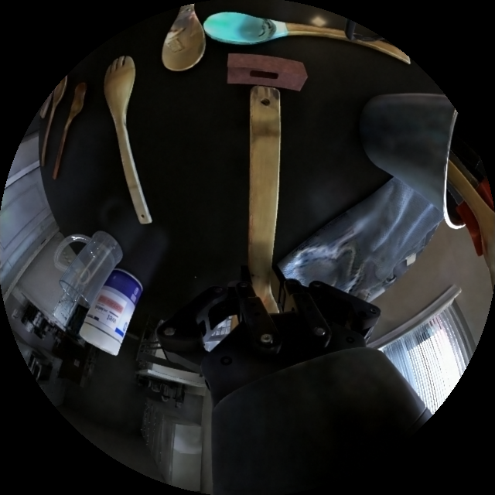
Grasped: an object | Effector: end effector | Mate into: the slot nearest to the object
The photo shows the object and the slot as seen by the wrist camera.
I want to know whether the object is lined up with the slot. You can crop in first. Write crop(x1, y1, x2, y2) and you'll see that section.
crop(190, 50, 340, 200)
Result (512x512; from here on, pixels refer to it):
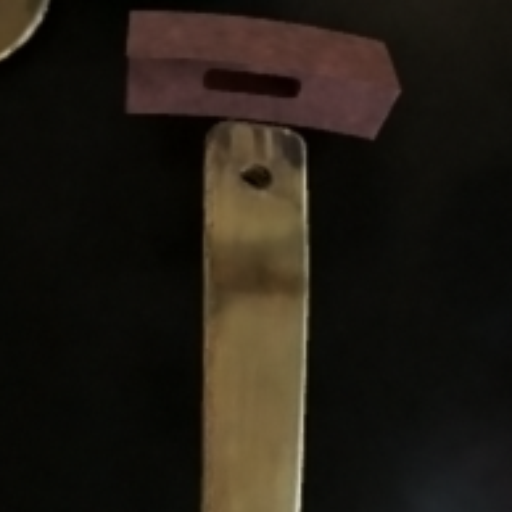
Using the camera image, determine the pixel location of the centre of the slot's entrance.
[252, 83]
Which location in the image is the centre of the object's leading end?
[256, 127]
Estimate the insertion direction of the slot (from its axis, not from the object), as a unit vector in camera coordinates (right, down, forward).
[-0.01, -1.00, -0.09]
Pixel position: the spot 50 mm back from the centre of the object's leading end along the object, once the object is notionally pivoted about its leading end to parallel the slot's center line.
[269, 273]
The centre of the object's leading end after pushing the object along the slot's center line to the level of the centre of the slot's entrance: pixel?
[251, 83]
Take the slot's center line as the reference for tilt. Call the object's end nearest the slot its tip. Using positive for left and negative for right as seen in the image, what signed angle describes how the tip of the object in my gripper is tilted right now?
-4°
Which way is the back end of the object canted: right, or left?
It's canted left.
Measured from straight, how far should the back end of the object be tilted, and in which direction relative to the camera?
15°, toward the camera
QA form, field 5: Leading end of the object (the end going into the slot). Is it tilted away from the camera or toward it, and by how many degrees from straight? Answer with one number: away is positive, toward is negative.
-15°
